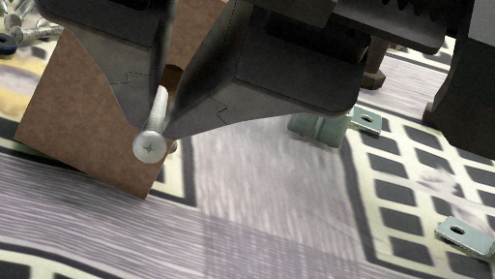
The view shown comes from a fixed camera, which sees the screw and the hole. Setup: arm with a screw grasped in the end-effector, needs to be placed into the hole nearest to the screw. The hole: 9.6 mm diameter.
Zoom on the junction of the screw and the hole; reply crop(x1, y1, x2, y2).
crop(90, 30, 220, 160)
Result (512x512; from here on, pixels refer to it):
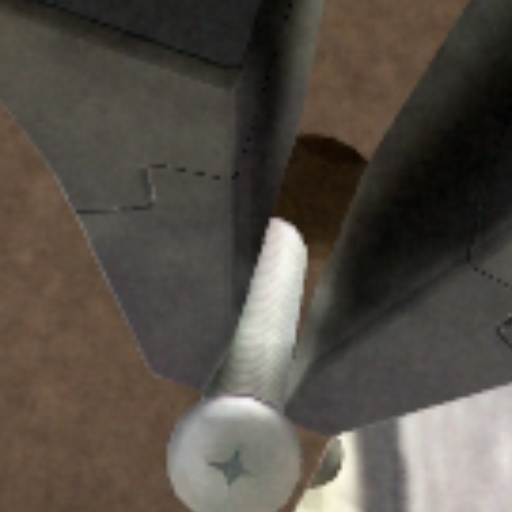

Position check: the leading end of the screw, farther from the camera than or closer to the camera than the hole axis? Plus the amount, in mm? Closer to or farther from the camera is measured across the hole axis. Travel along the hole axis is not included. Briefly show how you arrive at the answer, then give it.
Leading end at (268, 251), hole at (315, 197)
Gap along the axis ≈ 15.1 mm
Pushed straight in, it lands at (294, 177)
Its miss has a component of 11.5 px closer to the camera
Scale that way ≈ 12.8 px/mm
Offset = 11.5 / 12.8 = 0.9 mm
Answer: closer, 0.9 mm

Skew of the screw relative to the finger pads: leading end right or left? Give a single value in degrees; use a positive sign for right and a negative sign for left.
0

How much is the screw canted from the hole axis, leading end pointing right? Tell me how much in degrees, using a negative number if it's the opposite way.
-3

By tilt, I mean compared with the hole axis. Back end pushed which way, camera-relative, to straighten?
Away from the camera.

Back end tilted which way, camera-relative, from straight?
Toward the camera.
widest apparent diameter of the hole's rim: 134 px
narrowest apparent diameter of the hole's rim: 123 px
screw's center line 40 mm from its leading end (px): (239, 427)
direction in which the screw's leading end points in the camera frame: [0.00, -0.31, 0.95]
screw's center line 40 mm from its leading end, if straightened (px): (194, 467)
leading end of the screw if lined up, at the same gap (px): (290, 271)
